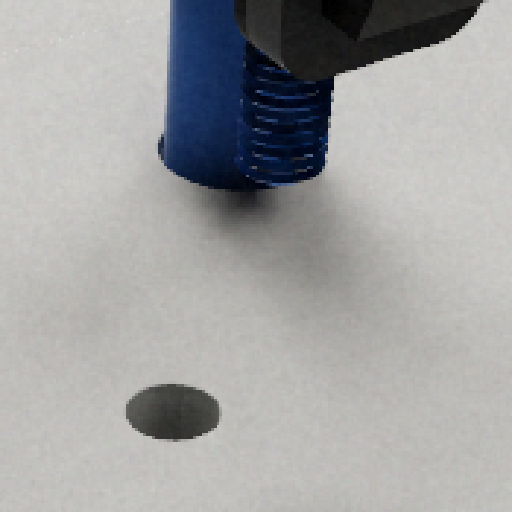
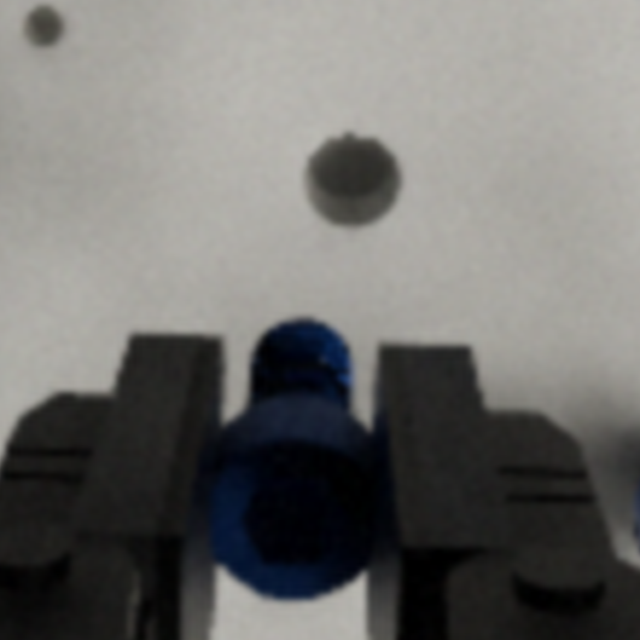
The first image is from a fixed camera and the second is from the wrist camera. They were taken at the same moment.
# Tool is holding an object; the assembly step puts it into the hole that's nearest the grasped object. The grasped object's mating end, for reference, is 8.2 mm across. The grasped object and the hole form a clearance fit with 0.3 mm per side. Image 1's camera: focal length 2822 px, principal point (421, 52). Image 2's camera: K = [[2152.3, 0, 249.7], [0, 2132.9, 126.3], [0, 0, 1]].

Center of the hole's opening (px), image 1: (173, 411)
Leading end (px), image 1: (280, 164)
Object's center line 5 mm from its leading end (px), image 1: (284, 117)
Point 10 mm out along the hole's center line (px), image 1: (177, 324)
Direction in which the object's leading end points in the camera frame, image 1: [-0.10, 0.88, 0.47]
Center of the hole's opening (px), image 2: (351, 181)
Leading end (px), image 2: (301, 363)
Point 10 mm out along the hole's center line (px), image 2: (352, 214)
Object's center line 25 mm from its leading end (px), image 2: (294, 500)
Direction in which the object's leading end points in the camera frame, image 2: [0.04, -0.29, 0.96]
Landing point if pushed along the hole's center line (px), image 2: (304, 256)
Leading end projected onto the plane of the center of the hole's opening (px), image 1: (264, 408)

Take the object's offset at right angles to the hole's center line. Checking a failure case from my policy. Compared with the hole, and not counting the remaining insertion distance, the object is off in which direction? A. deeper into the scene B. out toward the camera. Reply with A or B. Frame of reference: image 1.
A

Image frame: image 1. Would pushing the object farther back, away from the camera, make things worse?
Yes

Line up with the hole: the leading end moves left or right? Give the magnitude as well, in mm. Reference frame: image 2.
Right, 4.5 mm

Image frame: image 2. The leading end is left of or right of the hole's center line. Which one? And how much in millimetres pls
Left, 4.5 mm
